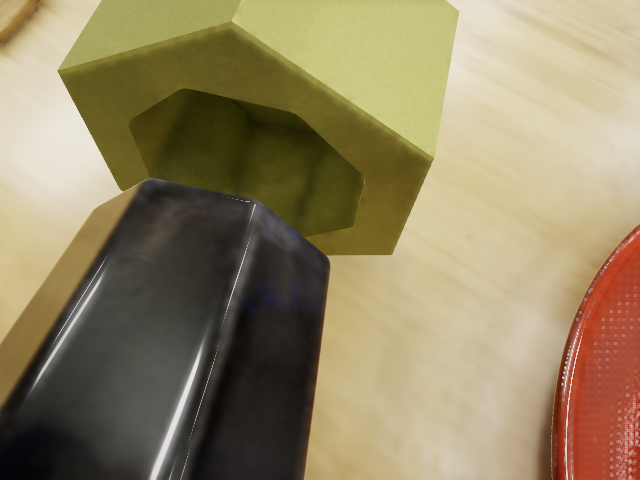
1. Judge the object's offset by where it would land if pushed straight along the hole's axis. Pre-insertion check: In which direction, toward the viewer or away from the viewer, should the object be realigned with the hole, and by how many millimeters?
Away from the viewer, 6 mm
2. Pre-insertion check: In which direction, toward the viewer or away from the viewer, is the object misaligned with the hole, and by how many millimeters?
Toward the viewer, 6 mm
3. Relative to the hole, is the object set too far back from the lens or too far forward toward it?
Too far forward toward the lens, 6 mm.
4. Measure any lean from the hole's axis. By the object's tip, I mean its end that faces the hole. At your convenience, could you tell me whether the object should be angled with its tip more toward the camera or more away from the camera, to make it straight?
Toward
